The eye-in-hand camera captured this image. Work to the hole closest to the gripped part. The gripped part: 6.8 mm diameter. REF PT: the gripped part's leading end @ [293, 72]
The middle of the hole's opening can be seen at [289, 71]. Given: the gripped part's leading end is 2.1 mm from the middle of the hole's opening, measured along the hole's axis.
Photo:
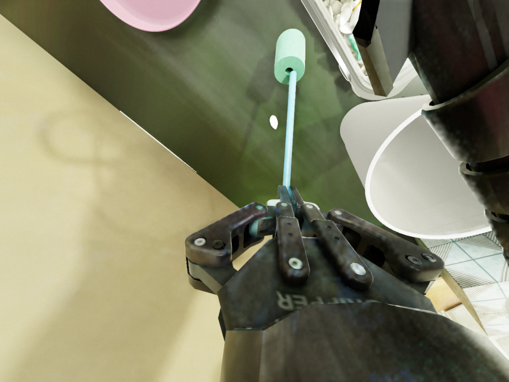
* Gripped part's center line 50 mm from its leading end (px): [290, 119]
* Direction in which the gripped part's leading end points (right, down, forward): [0.08, -0.99, 0.10]
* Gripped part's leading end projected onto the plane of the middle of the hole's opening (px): [293, 71]

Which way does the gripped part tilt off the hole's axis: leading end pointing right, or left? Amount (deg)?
Right, 1 degree

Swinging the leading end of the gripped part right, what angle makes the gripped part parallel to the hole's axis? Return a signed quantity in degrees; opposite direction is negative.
-1

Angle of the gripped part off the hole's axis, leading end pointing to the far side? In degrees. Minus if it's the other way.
-12

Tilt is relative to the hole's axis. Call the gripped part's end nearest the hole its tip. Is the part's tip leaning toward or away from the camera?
It's leaning toward the camera.
